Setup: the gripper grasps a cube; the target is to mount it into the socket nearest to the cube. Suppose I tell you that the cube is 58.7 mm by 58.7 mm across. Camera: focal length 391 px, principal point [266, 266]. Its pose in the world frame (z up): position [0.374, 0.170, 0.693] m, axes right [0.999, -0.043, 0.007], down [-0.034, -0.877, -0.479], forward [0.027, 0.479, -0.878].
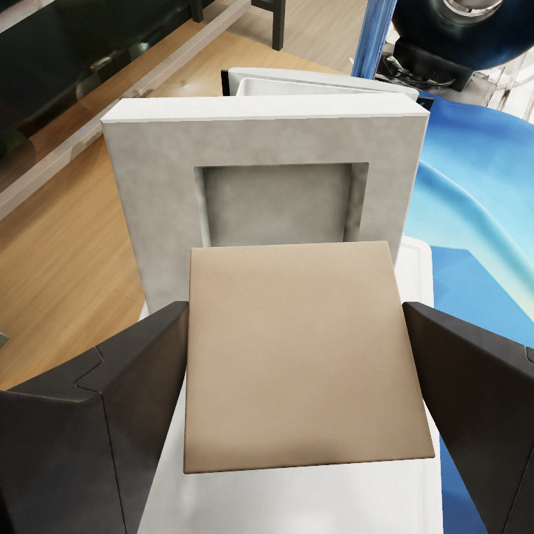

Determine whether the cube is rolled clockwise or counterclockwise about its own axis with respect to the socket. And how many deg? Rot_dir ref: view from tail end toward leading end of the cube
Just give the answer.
1° clockwise

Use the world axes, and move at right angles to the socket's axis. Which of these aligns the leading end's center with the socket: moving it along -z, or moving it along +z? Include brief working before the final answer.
Move right ≈ 1.0 mm, along [0.99, 0.05, 0.10]
Move to the far side ≈ -8.3 mm, along [0.12, -0.43, -0.90]
z: 1.0 × 0.1 + -8.3 × -0.9 = 7.6 mm
Answer: +z

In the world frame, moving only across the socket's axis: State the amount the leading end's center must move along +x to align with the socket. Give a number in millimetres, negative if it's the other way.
0.1

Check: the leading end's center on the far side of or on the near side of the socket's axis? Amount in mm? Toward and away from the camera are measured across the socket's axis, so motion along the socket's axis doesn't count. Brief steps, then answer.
Leading end at [283, 283], socket at [280, 239]
Gap along the axis ≈ 16.9 mm
Pushed straight in, it lands at [280, 257]
Its miss has a component of 17.7 px to the far side
Scale that way ≈ 2.13 px/mm
Offset = 17.7 / 2.13 = 8.3 mm
Answer: 8.3 mm to the far side

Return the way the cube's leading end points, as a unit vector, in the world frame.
[-0.01, 1.00, 0.04]

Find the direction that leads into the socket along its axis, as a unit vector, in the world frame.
[0.00, 0.90, -0.43]

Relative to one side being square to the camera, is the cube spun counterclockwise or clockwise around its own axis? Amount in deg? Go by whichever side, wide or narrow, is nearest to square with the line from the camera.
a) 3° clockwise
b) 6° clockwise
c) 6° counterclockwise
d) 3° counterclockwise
b

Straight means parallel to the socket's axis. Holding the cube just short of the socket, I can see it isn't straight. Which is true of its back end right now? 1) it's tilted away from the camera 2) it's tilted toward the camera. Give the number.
1

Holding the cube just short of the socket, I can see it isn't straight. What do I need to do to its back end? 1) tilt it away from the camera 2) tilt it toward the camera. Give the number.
2

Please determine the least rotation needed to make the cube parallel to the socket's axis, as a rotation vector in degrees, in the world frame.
[-28, 0, -1]
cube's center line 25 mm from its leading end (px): [289, 352]
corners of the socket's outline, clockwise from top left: [193, 166], [369, 162], [349, 296], [210, 301]
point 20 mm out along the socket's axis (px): [285, 270]
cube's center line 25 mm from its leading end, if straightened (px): [290, 333]
